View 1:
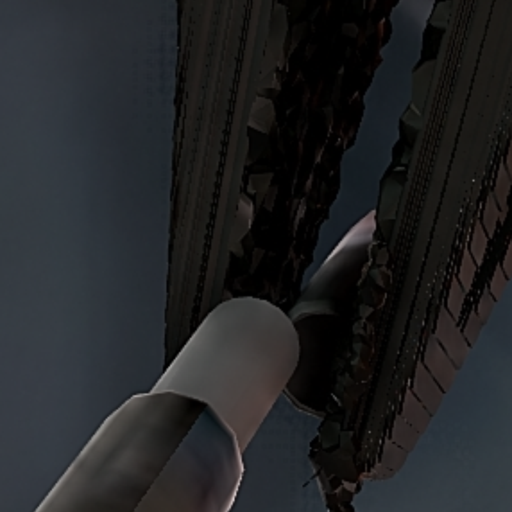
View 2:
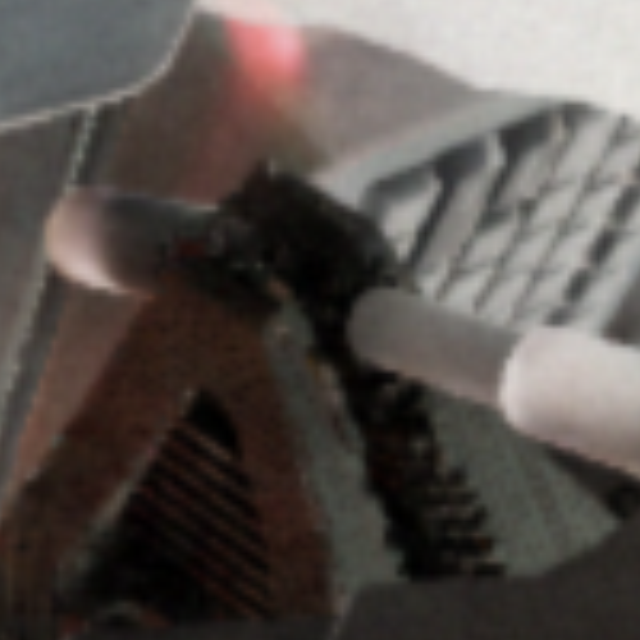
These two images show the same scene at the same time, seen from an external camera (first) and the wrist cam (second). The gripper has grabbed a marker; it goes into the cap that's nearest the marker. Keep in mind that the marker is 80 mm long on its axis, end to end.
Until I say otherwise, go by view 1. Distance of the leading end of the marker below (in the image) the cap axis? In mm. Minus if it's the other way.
-8.1

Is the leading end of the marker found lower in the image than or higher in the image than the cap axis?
higher

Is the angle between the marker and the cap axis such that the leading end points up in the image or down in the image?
down

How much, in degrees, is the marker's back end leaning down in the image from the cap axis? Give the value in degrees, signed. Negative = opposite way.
-2

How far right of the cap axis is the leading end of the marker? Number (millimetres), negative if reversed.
-1.6

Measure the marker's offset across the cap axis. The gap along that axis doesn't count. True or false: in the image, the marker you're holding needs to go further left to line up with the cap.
False

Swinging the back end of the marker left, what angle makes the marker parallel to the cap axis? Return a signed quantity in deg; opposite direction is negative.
+4

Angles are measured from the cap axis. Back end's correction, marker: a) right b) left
b
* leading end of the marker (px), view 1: (249, 345)
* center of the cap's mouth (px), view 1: (327, 363)
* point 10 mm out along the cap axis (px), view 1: (295, 408)
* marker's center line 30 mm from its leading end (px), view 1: (150, 488)
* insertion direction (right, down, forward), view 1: [0.30, -0.38, 0.87]
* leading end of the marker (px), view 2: (377, 323)
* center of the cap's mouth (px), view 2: (221, 261)
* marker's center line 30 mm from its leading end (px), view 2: (580, 392)
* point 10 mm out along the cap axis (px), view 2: (279, 273)
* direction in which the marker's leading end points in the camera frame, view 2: [-0.69, -0.14, 0.71]
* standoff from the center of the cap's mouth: 17.7 mm
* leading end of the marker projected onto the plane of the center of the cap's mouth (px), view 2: (271, 299)
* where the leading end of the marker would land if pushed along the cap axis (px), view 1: (310, 269)
